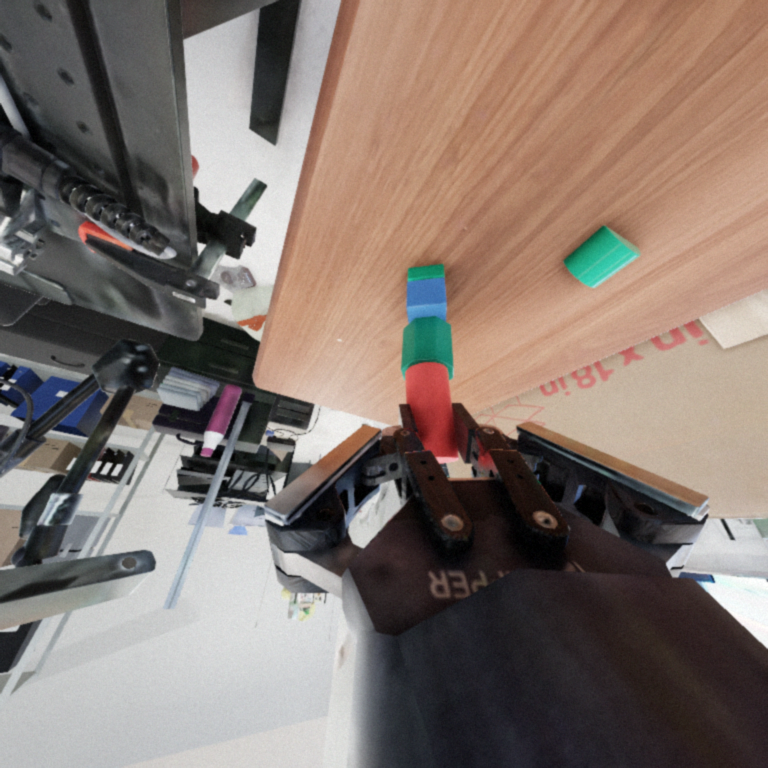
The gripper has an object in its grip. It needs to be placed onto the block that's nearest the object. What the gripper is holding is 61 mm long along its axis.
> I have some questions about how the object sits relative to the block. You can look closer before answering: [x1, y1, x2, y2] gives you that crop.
[330, 320, 490, 480]
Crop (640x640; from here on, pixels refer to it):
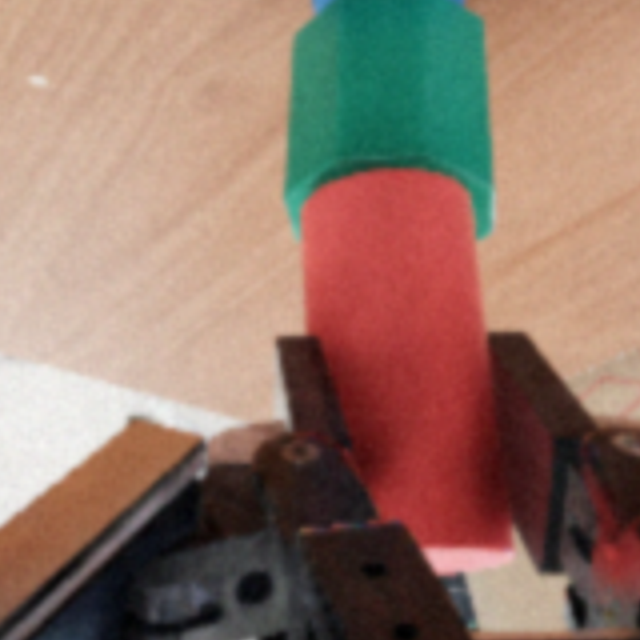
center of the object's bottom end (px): (384, 208)
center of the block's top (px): (389, 218)
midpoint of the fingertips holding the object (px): (395, 387)
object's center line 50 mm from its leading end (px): (409, 492)
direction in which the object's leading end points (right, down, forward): [-0.01, -0.91, 0.41]
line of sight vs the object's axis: 63 deg
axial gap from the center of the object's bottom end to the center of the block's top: 0.3 cm
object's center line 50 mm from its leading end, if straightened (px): (389, 482)
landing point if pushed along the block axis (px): (384, 192)

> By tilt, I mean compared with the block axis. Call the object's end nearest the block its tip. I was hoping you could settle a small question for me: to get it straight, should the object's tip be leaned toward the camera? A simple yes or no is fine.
No

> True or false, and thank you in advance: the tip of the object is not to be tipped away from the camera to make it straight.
False

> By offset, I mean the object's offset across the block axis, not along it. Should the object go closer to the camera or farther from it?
Farther
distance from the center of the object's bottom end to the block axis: 0.8 cm
